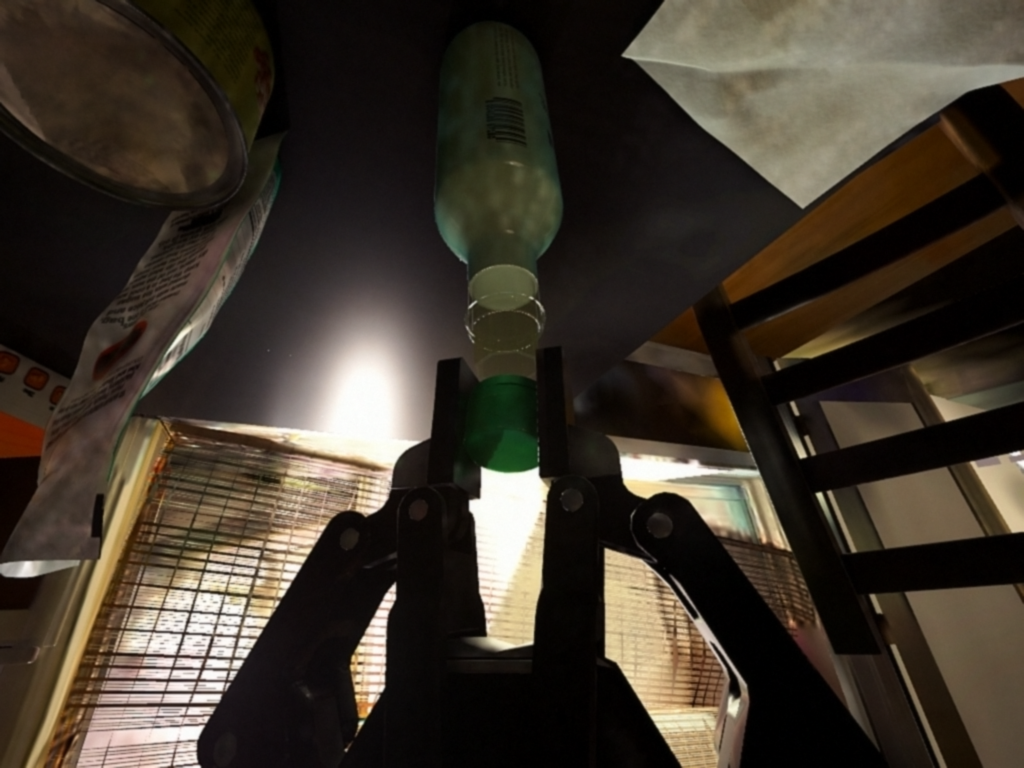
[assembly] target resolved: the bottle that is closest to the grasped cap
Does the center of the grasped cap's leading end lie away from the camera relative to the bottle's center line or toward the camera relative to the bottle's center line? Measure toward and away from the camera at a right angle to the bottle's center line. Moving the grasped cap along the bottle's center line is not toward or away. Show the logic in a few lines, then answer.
Leading end at (510, 401), bottle at (508, 368)
Gap along the axis ≈ 8.0 mm
Pushed straight on, it lands at (509, 378)
Its miss has a component of 10.3 px away from the camera
Scale that way ≈ 1.58 px/mm
Offset = 10.3 / 1.58 = 6.5 mm
So: away
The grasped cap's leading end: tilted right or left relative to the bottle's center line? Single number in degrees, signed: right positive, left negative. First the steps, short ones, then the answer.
Leading end at (510, 401)
10 mm back along its center line: (508, 428)
If it were straight, that would be at (512, 431)
The difference has a component of 3.5 px left
At about 3.39 px/mm, that's 3.5 / 3.39 = 1.0 mm
Its rear end leans asin(1.0 / 10) = 6° that way, so its leading end points right
So: 6
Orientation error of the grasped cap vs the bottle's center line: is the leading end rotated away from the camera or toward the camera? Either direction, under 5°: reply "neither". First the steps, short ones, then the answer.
Leading end at (510, 401)
10 mm back along its center line: (508, 428)
If it were straight, that would be at (512, 431)
The difference has a component of 2.9 px toward the camera
At about 1.27 px/mm, that's 2.9 / 1.27 = 2.3 mm
Its rear end leans asin(2.3 / 10) = 13° that way, so its leading end points away from the camera
So: away
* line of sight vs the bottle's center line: 60°
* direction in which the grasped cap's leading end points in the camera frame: [0.05, -0.75, 0.65]
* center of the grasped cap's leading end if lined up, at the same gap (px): (509, 391)
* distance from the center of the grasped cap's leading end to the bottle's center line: 6.5 mm
